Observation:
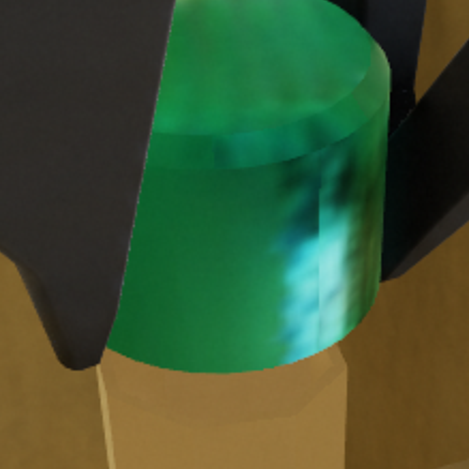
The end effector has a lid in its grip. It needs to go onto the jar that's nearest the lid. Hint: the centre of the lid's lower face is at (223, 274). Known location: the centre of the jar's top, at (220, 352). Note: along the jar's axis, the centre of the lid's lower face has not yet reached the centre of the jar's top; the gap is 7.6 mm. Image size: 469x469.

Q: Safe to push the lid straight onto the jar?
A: Not yet. Tilt the lid's rear end 2.0° right and 5.2° away from the camera, pivoting on its leading end. Move the lid 2.5 mm towards the camera. Then guide it straight on.

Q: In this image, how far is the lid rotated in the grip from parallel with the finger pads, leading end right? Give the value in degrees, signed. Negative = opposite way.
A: 0.0
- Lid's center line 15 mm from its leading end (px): (212, 135)
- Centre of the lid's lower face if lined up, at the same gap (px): (217, 287)
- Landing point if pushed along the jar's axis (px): (225, 338)
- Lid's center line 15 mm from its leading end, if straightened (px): (217, 128)
